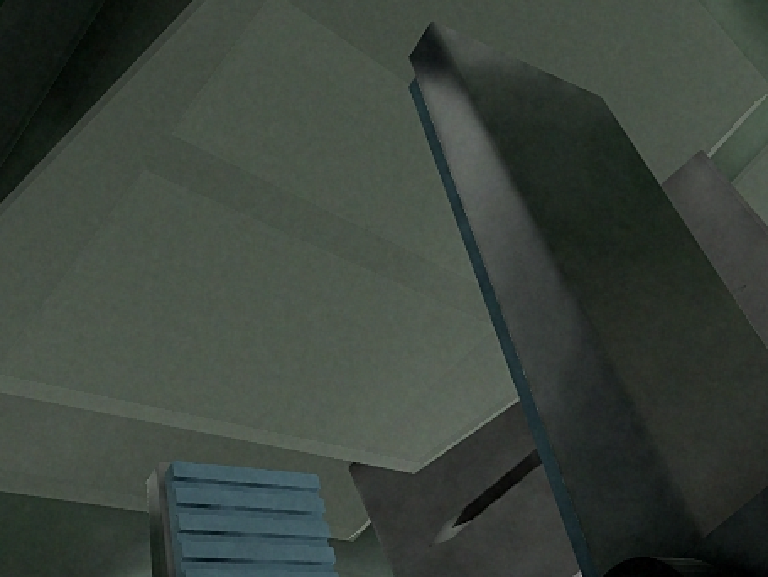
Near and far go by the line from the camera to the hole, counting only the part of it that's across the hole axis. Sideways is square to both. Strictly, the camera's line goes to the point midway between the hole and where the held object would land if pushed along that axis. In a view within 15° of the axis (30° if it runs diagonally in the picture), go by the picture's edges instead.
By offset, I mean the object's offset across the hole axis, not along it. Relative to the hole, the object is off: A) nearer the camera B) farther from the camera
B

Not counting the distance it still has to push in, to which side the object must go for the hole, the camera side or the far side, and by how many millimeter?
To the camera side, 2.3 mm.

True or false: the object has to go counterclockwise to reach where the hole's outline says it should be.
True.

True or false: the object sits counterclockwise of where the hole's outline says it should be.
False.

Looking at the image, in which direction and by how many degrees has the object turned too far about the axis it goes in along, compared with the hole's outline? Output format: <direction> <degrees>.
clockwise 8.4

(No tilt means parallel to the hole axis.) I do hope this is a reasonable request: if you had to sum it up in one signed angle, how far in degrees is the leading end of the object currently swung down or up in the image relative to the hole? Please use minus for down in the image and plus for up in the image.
+5.5°

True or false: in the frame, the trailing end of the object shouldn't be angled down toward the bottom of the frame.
True

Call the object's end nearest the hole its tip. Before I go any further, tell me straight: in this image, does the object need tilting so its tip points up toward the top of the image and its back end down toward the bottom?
No

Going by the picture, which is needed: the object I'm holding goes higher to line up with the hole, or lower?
lower

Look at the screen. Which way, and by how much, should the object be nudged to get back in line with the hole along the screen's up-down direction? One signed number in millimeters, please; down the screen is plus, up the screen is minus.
+3.1 mm

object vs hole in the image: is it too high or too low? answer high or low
high
